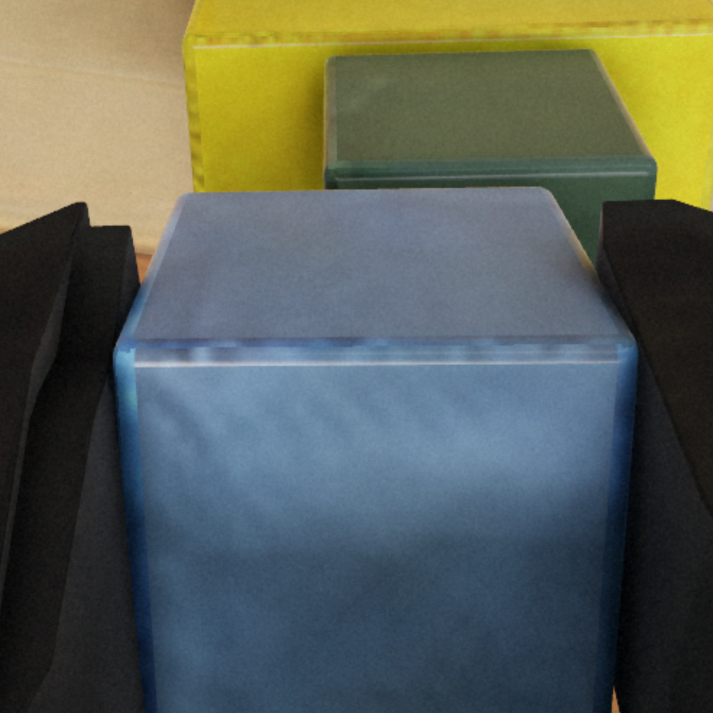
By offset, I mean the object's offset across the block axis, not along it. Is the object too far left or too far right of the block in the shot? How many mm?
Left, 10.9 mm
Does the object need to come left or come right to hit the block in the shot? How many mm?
Right, 10.9 mm
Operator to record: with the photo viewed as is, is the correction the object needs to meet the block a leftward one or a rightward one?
Rightward
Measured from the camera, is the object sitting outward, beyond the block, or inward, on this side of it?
Inward
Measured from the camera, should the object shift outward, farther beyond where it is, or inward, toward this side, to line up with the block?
Outward
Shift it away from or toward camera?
Away
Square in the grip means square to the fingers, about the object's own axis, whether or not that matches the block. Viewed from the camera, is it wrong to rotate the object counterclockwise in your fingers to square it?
No
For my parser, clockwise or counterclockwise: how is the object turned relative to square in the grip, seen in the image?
clockwise
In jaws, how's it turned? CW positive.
+1.6°
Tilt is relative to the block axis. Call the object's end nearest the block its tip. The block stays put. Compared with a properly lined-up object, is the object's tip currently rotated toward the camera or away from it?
The tip is rotated 9.1° away from the camera.
